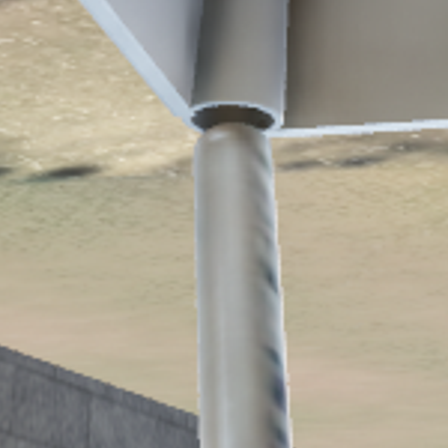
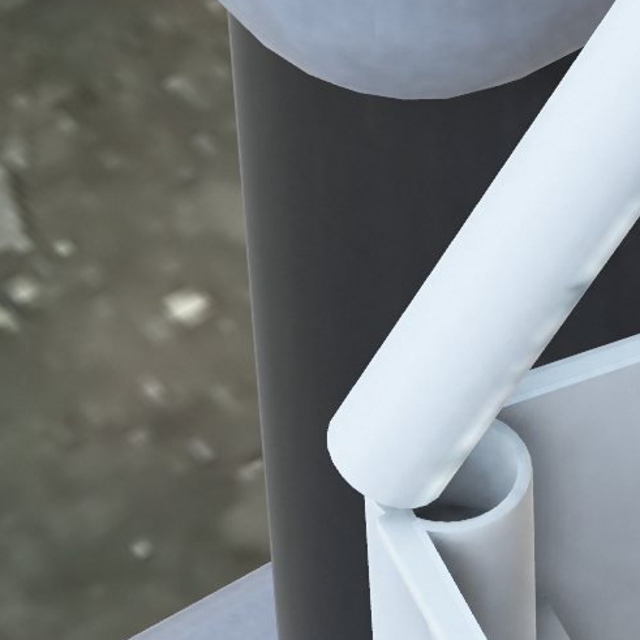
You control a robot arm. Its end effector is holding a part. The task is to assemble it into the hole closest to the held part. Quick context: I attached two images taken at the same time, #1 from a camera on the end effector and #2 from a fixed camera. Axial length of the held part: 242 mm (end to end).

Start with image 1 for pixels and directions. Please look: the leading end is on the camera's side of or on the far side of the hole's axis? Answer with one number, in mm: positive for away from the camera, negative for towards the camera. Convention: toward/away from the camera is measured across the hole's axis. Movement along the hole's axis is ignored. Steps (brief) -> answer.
Image 1: leading end at (232, 150), hole at (232, 120)
Image 2: leading end at (386, 456), hole at (448, 468)
Let g be the gap along the axis, d the offset away from image 1's camera, and s the offset to the right in image 1
s ≈ 0.2 mm
In image 1 it looks 5.5 mm out along the axis: 0.93 g + 0.36 d = 5.5
In image 2 it looks -6.6 mm across the axis (right is positive): -1.0 d + 0.09 s = -6.6
Solving: g = 3.4 mm, d = 6.6 mm
=> 6.6
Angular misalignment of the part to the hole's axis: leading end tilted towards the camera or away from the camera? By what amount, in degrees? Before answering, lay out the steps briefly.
If it were straight, the part would be seen about 70° from end-on
It's seen about 43° from end-on
Its rear end leans 70 - 43 = 27° towards the camera, so its leading end points away from the camera
=> 27° away
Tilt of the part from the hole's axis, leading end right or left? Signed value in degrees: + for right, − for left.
-4
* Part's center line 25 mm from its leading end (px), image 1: (236, 250)
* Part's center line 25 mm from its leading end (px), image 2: (486, 312)
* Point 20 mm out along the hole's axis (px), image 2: (443, 341)
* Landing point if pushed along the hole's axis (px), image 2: (387, 477)
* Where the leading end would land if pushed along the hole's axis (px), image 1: (233, 133)
